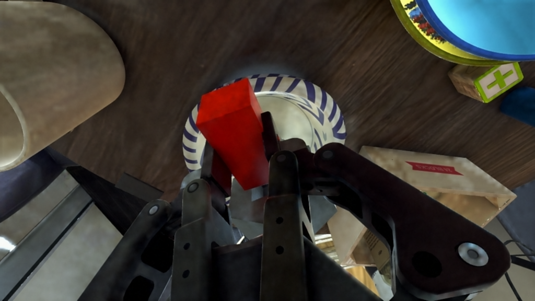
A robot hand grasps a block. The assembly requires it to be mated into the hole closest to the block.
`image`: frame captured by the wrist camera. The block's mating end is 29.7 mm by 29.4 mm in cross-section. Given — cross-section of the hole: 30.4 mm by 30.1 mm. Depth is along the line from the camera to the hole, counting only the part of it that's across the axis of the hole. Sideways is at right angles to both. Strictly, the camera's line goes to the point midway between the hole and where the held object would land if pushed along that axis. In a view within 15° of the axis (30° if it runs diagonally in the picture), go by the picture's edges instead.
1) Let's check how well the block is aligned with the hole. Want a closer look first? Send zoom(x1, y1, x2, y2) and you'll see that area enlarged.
zoom(160, 80, 330, 250)
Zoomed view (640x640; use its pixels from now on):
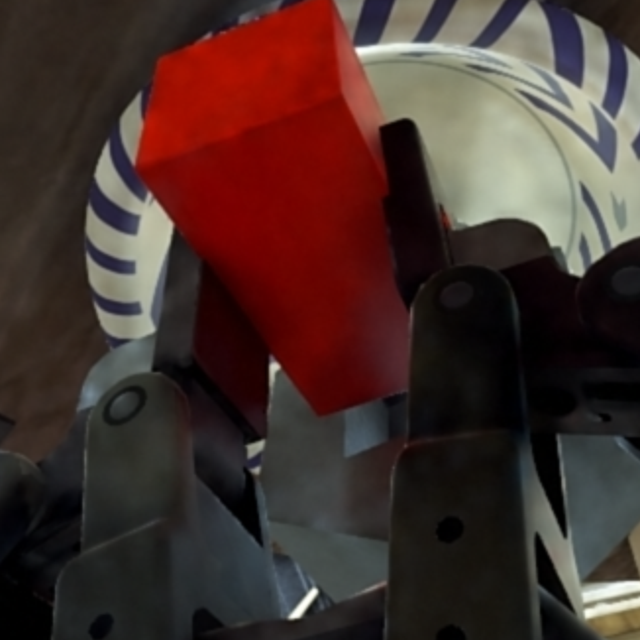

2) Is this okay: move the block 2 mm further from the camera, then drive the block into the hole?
Not yet. That move goes the wrong way. Swing the block's rear end 4° to the left and 13° further from the camera, pivoting on its leading end. Shift the block 2 mm nearer to the camera. Then push it straight in.

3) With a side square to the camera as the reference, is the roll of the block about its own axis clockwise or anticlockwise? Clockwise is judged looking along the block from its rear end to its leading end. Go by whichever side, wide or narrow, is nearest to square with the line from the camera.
Clockwise

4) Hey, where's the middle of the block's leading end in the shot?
(386, 335)

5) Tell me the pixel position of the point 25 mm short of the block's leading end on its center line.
(334, 244)

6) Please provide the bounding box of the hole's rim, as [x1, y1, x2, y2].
[342, 296, 494, 459]

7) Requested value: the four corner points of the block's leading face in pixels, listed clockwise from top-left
(312, 303), (449, 258), (473, 372), (316, 421)

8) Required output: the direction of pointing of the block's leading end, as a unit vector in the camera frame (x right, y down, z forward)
[0.33, 0.67, 0.67]

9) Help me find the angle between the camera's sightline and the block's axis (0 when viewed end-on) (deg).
44

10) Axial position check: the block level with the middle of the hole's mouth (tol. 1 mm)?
No

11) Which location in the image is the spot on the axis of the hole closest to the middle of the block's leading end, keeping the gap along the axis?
(389, 339)

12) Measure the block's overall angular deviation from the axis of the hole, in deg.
13
